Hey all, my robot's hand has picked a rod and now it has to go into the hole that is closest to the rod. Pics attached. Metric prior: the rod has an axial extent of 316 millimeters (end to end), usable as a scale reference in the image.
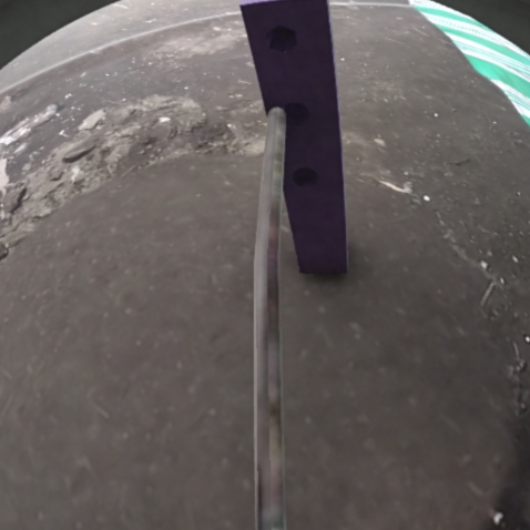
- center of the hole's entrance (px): (295, 114)
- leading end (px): (277, 112)
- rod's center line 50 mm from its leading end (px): (273, 194)
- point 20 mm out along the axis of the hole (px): (292, 139)
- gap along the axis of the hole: 2 mm
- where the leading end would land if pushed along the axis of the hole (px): (277, 109)
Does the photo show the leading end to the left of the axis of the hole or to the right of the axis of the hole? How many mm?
left, 7 mm
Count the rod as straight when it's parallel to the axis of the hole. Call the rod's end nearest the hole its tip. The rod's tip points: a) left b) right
a
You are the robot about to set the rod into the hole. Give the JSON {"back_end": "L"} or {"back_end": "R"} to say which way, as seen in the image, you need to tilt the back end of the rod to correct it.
{"back_end": "L"}
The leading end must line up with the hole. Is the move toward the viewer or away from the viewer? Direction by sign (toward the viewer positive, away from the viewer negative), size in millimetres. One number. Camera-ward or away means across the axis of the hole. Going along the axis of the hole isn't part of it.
-1
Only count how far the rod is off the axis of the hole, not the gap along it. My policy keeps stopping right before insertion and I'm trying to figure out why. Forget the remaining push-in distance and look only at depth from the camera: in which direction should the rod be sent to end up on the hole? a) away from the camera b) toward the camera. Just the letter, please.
a
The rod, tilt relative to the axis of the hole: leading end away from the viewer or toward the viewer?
toward
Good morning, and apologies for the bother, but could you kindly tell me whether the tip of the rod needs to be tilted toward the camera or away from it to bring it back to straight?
Away
